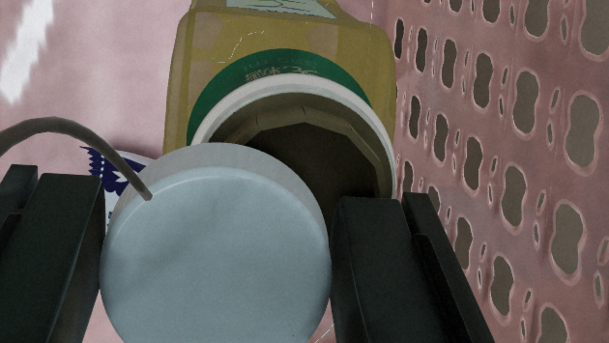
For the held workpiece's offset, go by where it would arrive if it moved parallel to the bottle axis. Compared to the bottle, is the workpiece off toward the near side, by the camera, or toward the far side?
Toward the far side, 5.1 mm.
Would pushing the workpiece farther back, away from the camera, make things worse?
Yes
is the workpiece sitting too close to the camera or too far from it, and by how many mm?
too far from the camera, 5.1 mm
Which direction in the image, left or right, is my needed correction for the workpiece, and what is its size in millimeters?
Right, 15.1 mm
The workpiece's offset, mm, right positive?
-15.1 mm
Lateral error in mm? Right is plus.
-15.1 mm
